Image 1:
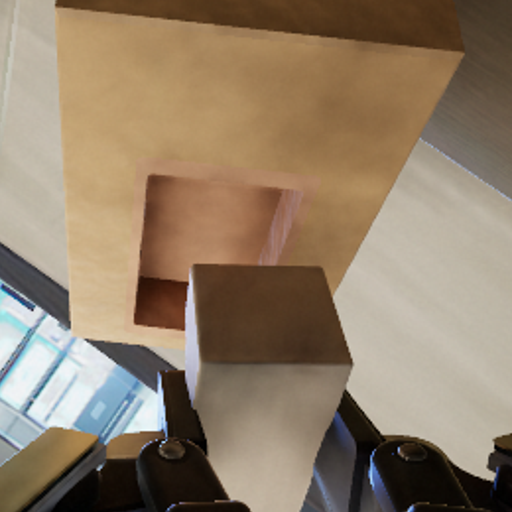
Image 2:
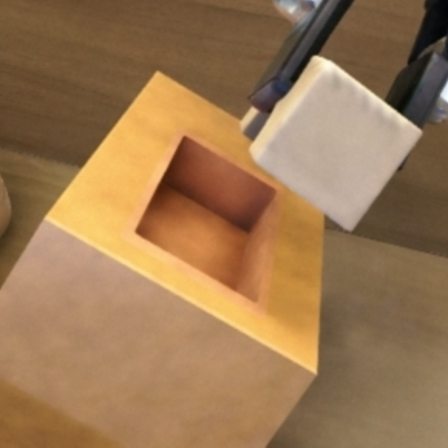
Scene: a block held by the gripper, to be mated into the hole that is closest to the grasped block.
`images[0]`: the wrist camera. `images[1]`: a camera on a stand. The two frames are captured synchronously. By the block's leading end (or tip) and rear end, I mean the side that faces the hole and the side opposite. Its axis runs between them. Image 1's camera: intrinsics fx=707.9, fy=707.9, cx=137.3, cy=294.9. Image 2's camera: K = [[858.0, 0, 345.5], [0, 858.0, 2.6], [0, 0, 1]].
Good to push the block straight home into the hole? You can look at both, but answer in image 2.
Not yet. Tilt the block's rear end 3° left and 16° toward the camera, pivoting on its leading end. Move the block 11 mm left and 4 mm away from the camera. Then guide it straight in.

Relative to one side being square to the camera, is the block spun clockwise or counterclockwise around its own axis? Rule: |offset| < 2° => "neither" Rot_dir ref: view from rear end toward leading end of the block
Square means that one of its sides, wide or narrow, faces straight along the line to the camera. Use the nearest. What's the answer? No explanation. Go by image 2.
counterclockwise
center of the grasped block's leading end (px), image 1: (238,358)
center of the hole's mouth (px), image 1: (205,268)
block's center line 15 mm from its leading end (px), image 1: (245,407)
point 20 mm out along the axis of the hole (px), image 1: (201,336)
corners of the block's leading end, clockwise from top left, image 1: (190,261), (324,264), (275,434), (170,433)
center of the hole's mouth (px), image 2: (215,208)
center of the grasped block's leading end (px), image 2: (287,172)
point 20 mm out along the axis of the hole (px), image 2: (254,150)
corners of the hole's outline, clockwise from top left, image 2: (184,134), (277,190), (257,304), (133,232)
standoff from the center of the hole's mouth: 22 mm
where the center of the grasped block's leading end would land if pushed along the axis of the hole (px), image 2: (244,236)
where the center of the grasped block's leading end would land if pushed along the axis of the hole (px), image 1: (240,285)

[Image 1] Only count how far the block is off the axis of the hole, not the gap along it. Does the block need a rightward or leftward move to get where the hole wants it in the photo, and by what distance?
Leftward, 9 mm

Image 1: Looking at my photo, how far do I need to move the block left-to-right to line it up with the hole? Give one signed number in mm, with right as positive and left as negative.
-9 mm
